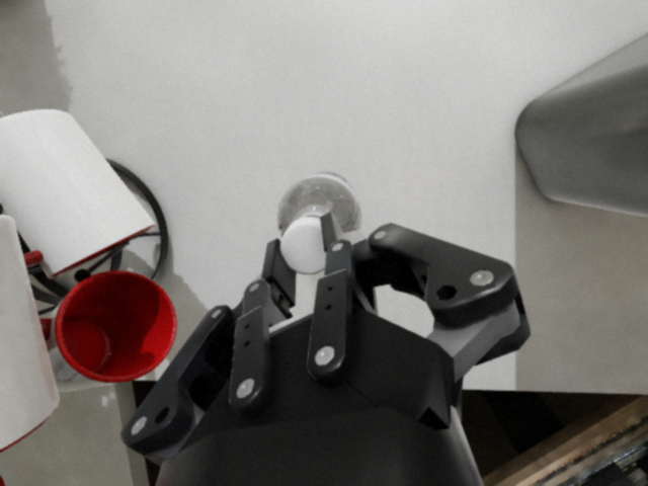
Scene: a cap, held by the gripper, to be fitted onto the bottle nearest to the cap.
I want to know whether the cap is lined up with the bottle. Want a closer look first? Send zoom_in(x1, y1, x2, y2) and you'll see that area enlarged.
zoom_in(270, 180, 380, 290)
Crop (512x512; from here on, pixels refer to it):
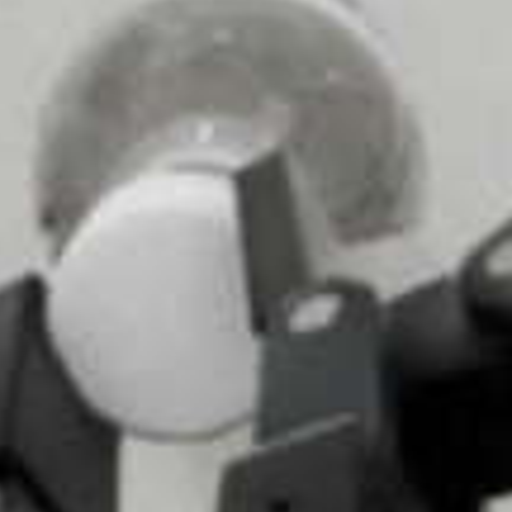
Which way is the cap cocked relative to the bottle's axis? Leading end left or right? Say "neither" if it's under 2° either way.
neither
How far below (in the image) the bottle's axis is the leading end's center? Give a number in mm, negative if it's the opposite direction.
1.7
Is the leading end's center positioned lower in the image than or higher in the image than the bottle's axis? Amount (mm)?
1.7 mm lower
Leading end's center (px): (184, 292)
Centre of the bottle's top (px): (206, 236)
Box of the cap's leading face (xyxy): [63, 171, 307, 409]
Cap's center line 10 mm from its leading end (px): (176, 313)
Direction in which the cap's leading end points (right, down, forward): [0.05, -0.24, 0.97]
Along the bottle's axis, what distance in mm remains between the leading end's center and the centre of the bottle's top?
Can't tell exactly when looking along the axis: about 8 to 30 mm. A side view would help.
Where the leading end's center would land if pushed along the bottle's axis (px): (201, 248)
